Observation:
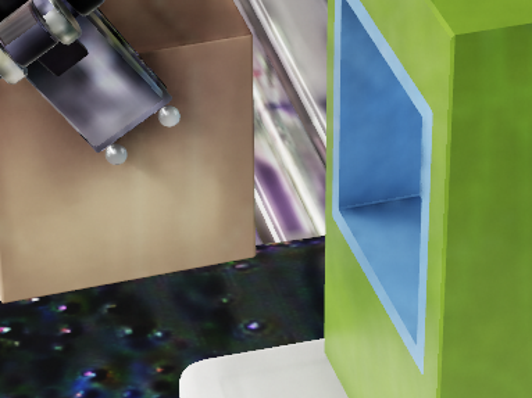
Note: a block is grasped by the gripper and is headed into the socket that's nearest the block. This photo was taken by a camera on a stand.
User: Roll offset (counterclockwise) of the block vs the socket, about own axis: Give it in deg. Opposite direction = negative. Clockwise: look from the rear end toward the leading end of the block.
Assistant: -1
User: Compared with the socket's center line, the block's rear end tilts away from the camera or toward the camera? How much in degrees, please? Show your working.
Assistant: Leading end at (220, 83)
30 mm back along its center line: (92, 105)
If it were straight, that would be at (92, 104)
The difference has a component of 0.1 px away from the camera
At about 0.81 px/mm, that's 0.1 / 0.81 = 0.1 mm
Its rear end leans asin(0.1 / 30) = 0° that way
Answer: 0 deg
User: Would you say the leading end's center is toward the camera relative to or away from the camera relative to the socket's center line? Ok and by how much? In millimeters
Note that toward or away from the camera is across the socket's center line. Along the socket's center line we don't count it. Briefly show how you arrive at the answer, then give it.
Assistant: Leading end at (220, 83), socket at (378, 167)
Gap along the axis ≈ 33.4 mm
Pushed straight in, it lands at (359, 61)
Its miss has a component of 1.9 px away from the camera
Scale that way ≈ 1.2 px/mm
Offset = 1.9 / 1.2 = 1.6 mm
Answer: away, 1.6 mm
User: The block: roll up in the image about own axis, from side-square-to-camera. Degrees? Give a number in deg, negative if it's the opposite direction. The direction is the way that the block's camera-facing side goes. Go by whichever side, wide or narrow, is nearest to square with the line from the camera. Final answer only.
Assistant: -34
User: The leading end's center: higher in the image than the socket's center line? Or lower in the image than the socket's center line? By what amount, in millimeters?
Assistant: higher, 25.0 mm
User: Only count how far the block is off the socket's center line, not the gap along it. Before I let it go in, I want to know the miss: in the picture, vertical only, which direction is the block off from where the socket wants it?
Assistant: Up
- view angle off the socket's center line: 74 deg
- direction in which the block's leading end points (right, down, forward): [0.95, -0.18, 0.26]
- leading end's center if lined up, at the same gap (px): (240, 191)
